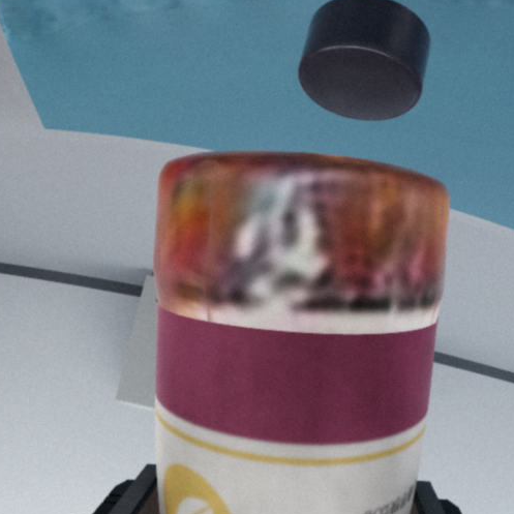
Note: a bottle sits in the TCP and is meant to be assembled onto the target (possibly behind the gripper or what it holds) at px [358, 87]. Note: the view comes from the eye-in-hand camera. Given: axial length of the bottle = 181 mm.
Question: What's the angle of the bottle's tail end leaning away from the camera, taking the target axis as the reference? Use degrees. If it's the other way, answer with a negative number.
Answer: 26
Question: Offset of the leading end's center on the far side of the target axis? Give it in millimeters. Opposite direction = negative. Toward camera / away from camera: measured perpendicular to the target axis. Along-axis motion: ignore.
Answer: -1.6
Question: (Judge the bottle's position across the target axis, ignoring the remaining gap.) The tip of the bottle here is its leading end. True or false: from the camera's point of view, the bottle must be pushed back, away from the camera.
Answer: True
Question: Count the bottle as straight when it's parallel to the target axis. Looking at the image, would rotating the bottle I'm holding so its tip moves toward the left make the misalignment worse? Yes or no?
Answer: Yes
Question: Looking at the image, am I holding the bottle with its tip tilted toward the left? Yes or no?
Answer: Yes
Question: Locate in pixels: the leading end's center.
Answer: [305, 162]
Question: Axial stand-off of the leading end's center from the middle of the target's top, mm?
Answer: 25.8 mm
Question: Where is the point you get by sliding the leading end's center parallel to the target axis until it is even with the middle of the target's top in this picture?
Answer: [328, 76]
